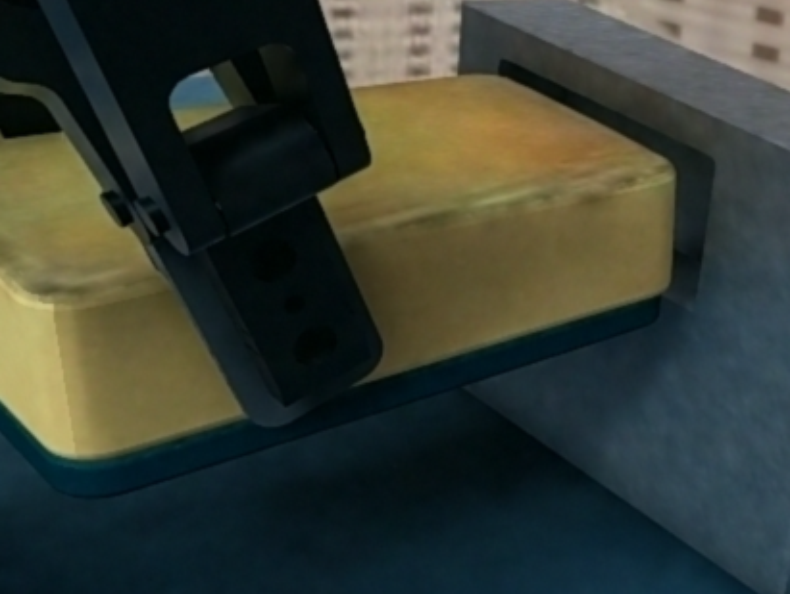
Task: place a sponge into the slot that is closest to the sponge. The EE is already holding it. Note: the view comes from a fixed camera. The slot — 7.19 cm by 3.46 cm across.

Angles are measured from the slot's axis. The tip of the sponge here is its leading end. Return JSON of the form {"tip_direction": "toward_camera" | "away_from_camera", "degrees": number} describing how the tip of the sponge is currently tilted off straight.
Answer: {"tip_direction": "toward_camera", "degrees": 4.2}

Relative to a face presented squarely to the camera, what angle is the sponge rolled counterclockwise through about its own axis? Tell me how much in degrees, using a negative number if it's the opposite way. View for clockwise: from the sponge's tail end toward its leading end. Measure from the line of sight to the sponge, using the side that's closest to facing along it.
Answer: -26.1

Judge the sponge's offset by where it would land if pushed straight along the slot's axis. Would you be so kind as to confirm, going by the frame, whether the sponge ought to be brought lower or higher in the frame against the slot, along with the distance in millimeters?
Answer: Higher, 1 mm

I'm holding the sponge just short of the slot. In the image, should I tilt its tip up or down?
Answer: Down

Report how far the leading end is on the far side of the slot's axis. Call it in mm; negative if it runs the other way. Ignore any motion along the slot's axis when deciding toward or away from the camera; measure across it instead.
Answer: -3

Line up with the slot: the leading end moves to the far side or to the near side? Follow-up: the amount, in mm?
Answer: 3 mm to the far side

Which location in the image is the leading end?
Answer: (586, 186)

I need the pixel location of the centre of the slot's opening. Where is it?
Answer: (592, 179)

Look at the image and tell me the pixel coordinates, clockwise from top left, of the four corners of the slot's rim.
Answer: (498, 55), (716, 158), (695, 314), (488, 197)

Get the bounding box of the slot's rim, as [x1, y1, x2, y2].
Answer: [488, 55, 716, 314]

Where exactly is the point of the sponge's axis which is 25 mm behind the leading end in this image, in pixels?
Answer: (479, 208)

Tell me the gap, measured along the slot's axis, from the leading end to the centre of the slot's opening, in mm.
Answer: 4

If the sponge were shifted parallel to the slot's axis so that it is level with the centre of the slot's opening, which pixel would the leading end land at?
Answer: (603, 183)

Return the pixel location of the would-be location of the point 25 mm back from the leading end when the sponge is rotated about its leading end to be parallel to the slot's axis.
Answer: (483, 203)
